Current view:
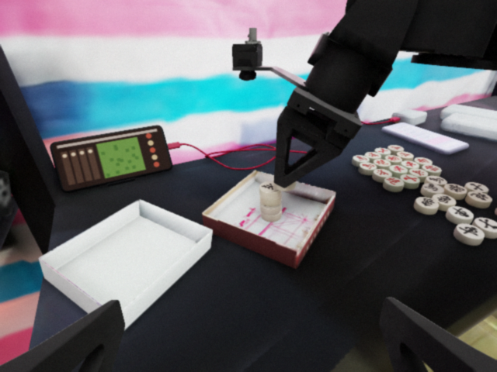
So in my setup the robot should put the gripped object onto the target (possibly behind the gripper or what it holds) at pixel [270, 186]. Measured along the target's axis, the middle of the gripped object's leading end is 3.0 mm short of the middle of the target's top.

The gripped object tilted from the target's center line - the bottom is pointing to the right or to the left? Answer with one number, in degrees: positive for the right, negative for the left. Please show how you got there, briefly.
Bottom at [284, 186]
10 mm back along its center line: [284, 178]
If it were straight, that would be at [284, 178]
The difference has a component of 0.2 px to the right
At about 0.88 px/mm, that's 0.2 / 0.88 = 0.2 mm
Its top leans asin(0.2 / 10) = 1° that way, so its bottom points to the left
So: -1
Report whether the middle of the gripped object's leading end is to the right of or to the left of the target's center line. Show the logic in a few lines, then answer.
Bottom at [284, 186], target at [270, 186]
Gap along the axis ≈ 3.0 mm
Pushed straight on, it lands at [283, 188]
Its miss has a component of 13.6 px to the right
Scale that way ≈ 0.86 px/mm
Offset = 13.6 / 0.86 = 15.8 mm
So: Right
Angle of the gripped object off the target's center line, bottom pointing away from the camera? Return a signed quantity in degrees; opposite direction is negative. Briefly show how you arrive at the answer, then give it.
If it were straight, the gripped object would be seen about 58° from end-on
It's seen about 64° from end-on
Its top leans 64 - 58 = 6° further from the camera, so its bottom points nearer to the camera
So: -6
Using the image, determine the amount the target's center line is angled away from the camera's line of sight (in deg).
58°
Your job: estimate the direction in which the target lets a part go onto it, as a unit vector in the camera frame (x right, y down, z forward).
[0.02, 0.85, 0.53]
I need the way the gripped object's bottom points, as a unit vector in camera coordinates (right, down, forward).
[-0.01, 0.90, 0.43]
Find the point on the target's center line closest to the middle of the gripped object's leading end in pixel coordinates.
[270, 184]
